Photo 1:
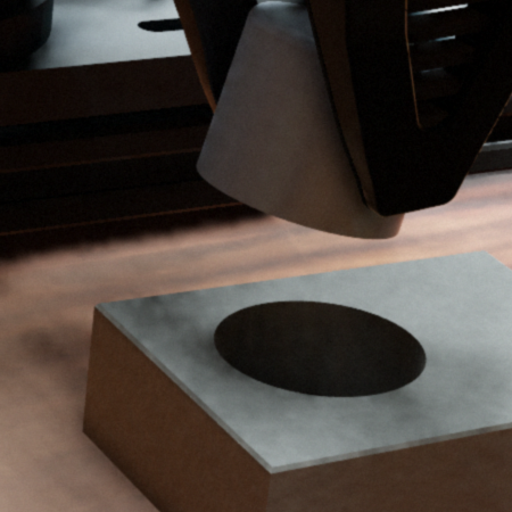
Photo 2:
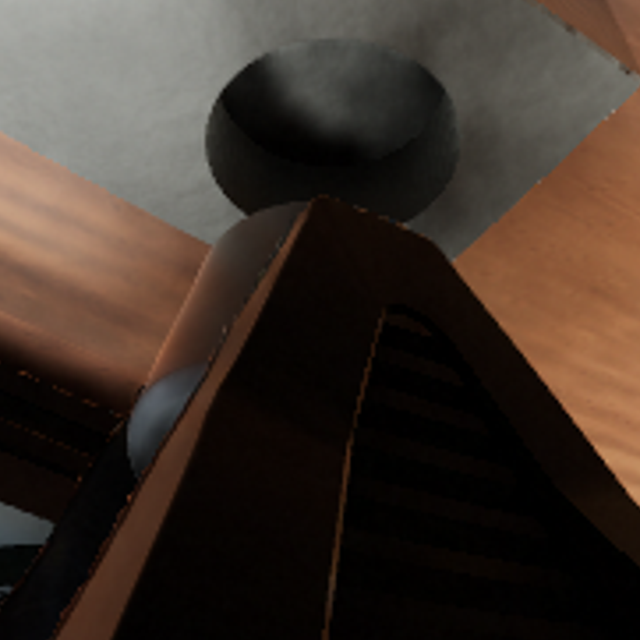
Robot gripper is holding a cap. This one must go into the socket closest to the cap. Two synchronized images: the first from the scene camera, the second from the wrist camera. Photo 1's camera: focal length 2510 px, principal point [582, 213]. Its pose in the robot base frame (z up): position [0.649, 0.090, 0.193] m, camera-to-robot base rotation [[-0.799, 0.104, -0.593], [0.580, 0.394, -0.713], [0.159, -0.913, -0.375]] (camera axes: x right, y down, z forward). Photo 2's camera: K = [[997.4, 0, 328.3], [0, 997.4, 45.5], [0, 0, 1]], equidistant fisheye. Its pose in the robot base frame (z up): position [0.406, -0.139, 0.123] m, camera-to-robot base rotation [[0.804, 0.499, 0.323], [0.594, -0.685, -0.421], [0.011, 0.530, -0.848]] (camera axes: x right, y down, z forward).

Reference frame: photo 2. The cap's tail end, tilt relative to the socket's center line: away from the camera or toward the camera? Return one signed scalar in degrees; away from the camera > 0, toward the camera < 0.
-8

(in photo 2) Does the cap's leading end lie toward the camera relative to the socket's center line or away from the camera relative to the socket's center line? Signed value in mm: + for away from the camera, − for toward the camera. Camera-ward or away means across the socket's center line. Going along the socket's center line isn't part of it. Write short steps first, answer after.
Photo 2: leading end at [333, 318], socket at [333, 147]
Photo 1: leading end at [298, 197], socket at [320, 347]
Let g be the gap along the axis, d the offset away from photo 2's camera, and s the offset to the right in photo 2
s ≈ -0.5 mm
In photo 2 it looks 19.6 mm out along the axis: 0.61 g + 0.79 d = 19.6
In photo 1 it looks 22.0 mm out along the axis: 0.9 g + 0.14 d - 0.41 s = 22.0
Solving: g = 23.1 mm, d = 6.9 mm
So: 6.9

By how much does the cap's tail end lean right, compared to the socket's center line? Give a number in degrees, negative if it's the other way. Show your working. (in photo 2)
Leading end at [333, 318]
10 mm back along its center line: [314, 377]
If it were straight, that would be at [334, 386]
The difference has a component of 19.4 px left
At about 9.39 px/mm, that's 19.4 / 9.39 = 2.1 mm
Its tail end leans asin(2.1 / 10) = 12° that way, so its leading end points right
So: -12
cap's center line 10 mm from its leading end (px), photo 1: [319, 136]
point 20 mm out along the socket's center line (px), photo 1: [336, 229]
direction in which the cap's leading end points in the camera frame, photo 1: [-0.33, 0.92, 0.20]
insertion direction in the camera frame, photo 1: [-0.16, 0.91, 0.37]
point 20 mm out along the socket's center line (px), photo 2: [336, 256]
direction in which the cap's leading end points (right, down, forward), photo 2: [0.20, -0.41, 0.89]
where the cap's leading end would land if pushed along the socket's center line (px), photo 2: [330, 188]
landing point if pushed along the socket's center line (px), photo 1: [281, 334]

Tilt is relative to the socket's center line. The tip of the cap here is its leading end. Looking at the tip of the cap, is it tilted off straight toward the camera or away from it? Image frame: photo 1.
Toward

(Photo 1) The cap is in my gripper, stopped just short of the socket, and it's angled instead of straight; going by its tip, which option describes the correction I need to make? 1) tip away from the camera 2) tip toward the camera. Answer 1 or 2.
1

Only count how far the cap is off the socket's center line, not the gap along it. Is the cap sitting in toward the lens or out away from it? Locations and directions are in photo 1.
out
